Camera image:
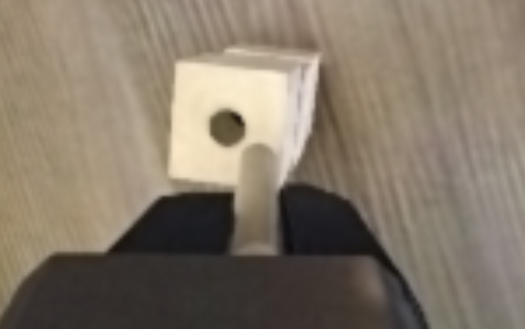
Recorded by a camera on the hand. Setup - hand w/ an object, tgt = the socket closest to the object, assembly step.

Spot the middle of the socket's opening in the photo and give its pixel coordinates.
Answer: [227, 128]
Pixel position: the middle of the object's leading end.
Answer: [258, 159]
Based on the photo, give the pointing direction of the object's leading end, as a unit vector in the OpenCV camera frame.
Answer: [-0.03, -0.29, 0.96]
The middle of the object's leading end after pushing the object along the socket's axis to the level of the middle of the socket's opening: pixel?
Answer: [265, 147]
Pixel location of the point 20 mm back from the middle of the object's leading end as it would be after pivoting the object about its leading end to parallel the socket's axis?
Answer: [242, 182]
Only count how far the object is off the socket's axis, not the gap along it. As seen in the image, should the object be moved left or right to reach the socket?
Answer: Left
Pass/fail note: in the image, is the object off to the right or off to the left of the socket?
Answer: Off to the right
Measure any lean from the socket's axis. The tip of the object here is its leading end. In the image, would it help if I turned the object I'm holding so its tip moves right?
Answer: Yes
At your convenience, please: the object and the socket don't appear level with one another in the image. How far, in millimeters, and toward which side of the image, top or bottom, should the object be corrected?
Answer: Toward the top, 4.8 mm
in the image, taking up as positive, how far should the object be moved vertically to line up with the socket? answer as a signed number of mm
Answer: +4.8 mm
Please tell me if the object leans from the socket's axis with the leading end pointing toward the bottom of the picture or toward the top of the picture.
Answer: up
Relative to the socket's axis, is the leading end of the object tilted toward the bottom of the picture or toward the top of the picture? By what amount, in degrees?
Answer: 8 degrees up
